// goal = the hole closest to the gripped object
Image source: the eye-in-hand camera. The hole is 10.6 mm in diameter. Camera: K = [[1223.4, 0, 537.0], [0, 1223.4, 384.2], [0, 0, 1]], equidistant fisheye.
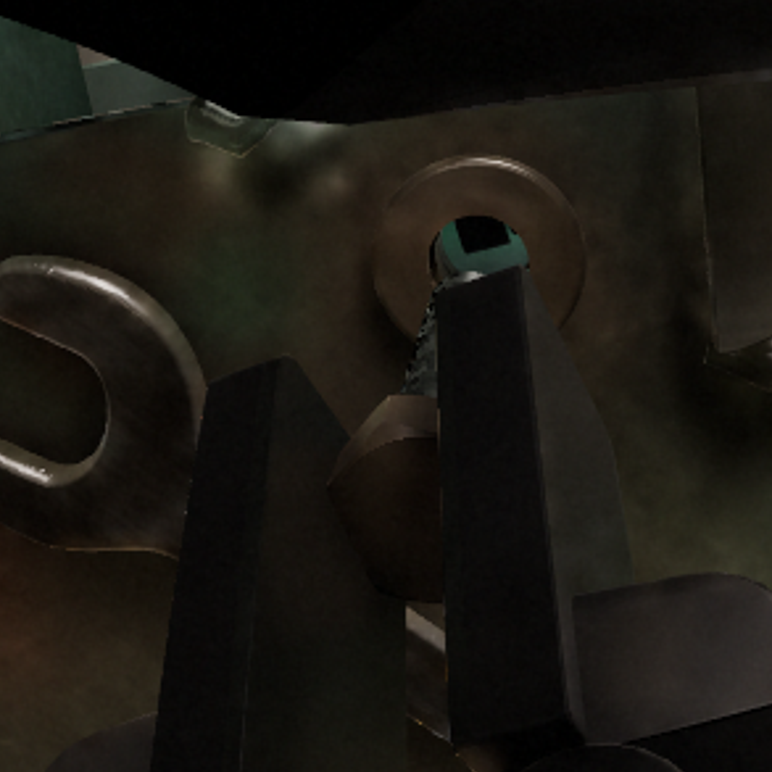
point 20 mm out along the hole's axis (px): (462, 322)
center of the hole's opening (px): (477, 264)

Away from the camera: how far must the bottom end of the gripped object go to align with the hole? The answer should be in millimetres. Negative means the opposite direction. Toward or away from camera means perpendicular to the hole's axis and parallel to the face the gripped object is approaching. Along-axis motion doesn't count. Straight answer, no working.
-4
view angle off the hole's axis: 16 degrees
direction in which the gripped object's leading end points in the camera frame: [0.02, -0.39, 0.92]
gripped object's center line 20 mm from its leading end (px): (454, 381)
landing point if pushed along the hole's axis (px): (472, 299)
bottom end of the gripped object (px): (469, 309)

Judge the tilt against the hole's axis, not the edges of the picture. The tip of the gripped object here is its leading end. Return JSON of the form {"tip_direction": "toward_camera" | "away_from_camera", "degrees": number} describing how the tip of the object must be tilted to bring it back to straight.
{"tip_direction": "away_from_camera", "degrees": 2}

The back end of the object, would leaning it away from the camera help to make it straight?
No
